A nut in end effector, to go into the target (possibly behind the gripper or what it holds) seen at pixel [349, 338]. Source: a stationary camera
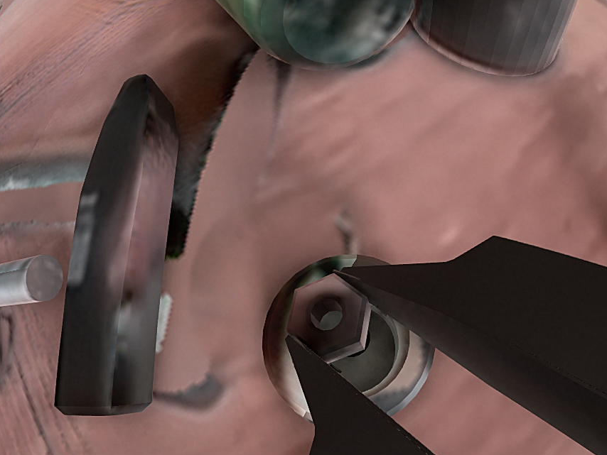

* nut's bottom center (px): [334, 325]
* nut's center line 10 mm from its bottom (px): [325, 313]
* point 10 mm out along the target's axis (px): [349, 332]
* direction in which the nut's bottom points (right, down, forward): [0.43, 0.37, 0.83]
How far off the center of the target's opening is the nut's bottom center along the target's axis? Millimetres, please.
Unclear when looking along the axis: probably 0 to 8 mm. A side view would help.
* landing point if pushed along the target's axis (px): [335, 328]
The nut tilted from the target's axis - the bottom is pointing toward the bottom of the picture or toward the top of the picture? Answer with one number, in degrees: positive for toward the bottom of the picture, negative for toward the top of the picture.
6
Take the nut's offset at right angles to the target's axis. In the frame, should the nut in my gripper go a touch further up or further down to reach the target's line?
down
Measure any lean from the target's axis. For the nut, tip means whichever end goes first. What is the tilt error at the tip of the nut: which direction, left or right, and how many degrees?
Right, 7°
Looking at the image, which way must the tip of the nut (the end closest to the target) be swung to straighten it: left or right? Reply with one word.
left
